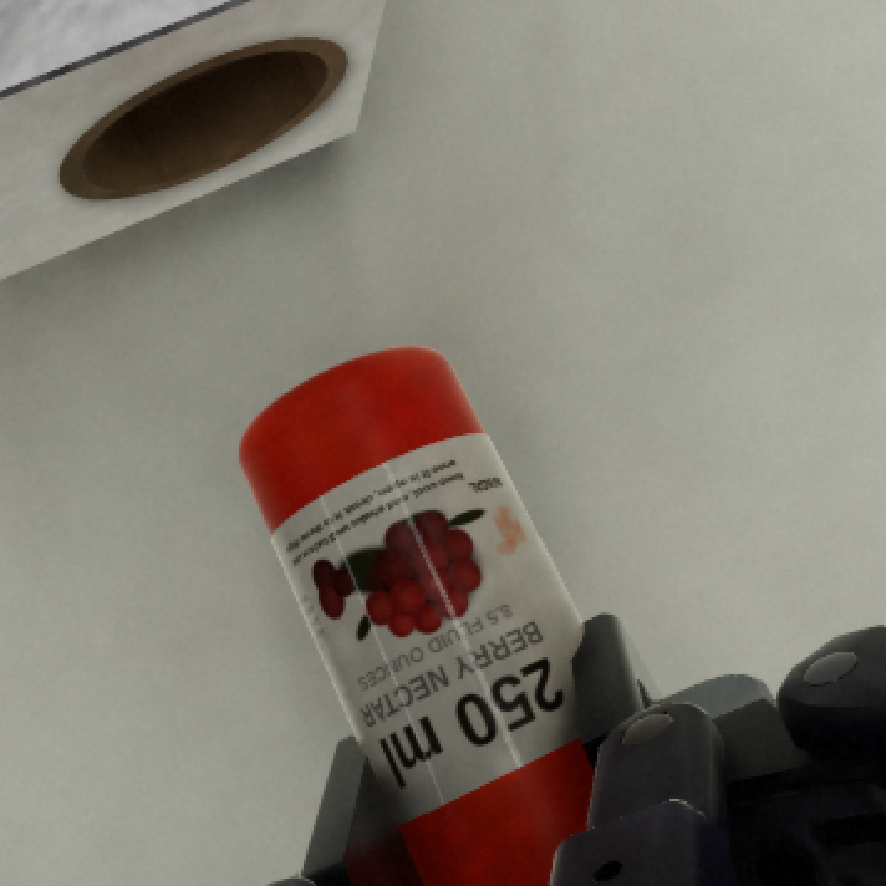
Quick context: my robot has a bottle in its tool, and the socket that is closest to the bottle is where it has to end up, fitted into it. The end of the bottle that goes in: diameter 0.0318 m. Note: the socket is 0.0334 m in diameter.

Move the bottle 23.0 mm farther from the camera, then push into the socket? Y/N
No. That move goes the wrong way. Tilt the bottle's tail end 9 deg farther from the camera, pivoting on its leading end. Move the bottle 23.0 mm closer to the camera. Then guide it straight in.

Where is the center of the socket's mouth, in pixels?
(206, 123)

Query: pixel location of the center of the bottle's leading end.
(336, 393)

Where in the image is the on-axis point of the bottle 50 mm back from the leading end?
(501, 744)

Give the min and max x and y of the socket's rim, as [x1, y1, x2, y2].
[81, 50, 327, 188]

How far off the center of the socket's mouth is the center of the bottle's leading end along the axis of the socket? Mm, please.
35.0 mm

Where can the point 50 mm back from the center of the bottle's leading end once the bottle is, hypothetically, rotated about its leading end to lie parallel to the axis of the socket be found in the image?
(500, 740)

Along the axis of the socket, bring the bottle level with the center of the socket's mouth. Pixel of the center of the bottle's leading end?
(231, 171)

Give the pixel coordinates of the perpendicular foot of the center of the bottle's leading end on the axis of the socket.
(325, 373)
